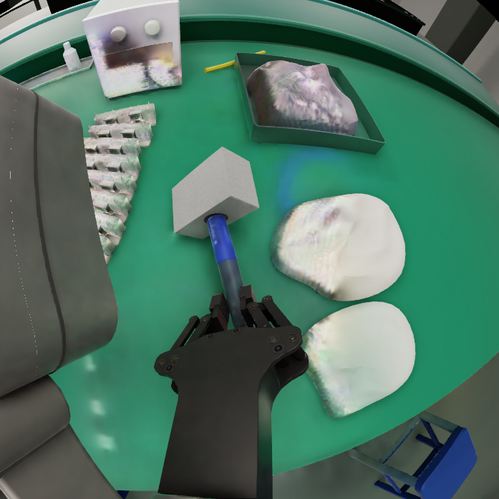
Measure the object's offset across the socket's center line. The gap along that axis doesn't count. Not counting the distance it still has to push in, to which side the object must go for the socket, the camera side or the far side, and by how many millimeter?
To the far side, 3.1 mm.

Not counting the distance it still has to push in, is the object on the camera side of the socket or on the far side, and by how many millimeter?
On the camera side, 3.1 mm.

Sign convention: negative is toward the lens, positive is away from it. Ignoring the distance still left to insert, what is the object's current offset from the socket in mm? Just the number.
-3.1

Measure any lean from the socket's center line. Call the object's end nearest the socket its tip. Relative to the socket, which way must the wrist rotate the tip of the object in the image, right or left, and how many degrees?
Right, 7 degrees

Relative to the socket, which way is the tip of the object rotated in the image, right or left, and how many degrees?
Left, 7 degrees
